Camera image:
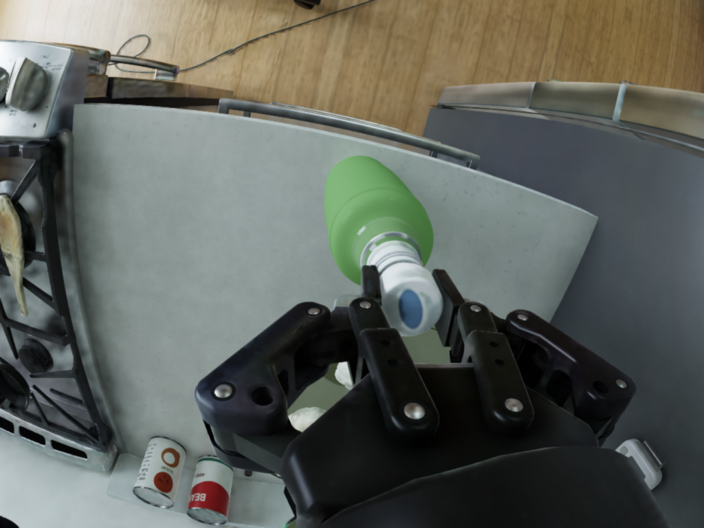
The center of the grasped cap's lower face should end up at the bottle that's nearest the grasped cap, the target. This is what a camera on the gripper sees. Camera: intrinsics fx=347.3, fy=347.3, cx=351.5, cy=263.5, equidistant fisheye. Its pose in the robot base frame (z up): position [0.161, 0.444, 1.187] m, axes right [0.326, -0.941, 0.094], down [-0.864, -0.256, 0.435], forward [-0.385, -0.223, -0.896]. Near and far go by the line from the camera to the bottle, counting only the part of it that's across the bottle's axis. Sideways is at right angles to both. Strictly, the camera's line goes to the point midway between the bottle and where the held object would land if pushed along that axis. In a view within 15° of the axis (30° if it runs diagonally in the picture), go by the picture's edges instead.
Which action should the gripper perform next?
Swing the grasped cap's tail end 3° to the right and 5° further from the camera, pivoting on its leading end. Move the grasped cap 3.1 mm nearer to the camera. Then guide it straight on.
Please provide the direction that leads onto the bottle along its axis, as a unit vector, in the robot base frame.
[0.00, 0.00, -1.00]
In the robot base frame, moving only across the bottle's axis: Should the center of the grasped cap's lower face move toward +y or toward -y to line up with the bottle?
+y
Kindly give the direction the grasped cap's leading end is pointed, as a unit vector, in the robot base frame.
[-0.03, -0.10, -0.99]
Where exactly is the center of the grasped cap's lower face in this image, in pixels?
(405, 291)
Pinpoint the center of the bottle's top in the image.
(401, 283)
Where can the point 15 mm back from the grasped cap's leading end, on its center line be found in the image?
(410, 307)
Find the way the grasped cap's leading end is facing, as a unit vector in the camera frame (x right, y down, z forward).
[-0.01, -0.39, 0.92]
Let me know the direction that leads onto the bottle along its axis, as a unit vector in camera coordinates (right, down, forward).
[-0.09, -0.43, 0.90]
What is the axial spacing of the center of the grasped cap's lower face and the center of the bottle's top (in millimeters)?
3.6 mm
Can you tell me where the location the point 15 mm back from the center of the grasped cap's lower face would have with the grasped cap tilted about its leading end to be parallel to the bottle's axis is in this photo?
(412, 309)
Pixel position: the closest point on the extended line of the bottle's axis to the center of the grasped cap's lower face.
(402, 287)
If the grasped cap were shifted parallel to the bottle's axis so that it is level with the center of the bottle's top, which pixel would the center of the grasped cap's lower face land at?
(403, 288)
